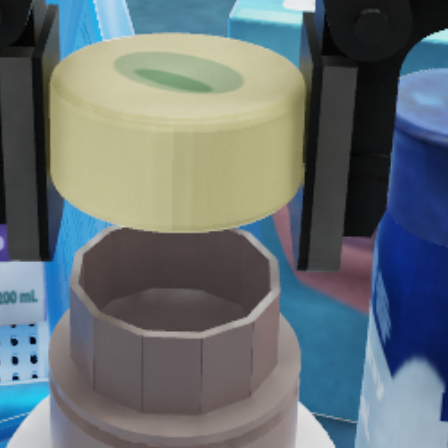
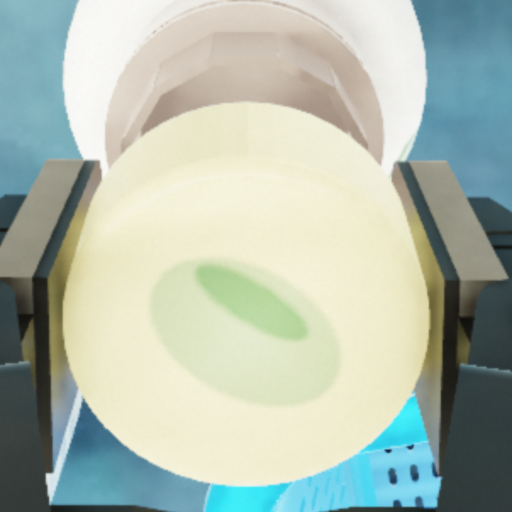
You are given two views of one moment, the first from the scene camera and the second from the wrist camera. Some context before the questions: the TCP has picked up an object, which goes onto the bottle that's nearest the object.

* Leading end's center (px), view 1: (175, 176)
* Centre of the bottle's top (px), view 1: (174, 271)
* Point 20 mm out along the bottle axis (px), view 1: (176, 163)
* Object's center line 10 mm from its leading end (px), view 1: (176, 119)
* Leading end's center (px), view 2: (246, 250)
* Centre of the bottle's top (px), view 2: (244, 175)
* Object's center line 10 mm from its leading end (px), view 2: (245, 293)
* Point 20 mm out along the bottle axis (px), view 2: (244, 234)
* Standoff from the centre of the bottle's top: 15 mm
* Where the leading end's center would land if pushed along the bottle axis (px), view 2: (246, 204)
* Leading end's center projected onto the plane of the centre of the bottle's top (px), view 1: (174, 256)

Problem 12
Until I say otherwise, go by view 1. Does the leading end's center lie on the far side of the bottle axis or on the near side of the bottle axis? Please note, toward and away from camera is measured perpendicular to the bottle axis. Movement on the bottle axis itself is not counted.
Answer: Far side

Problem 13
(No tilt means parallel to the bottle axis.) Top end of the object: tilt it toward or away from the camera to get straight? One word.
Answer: toward
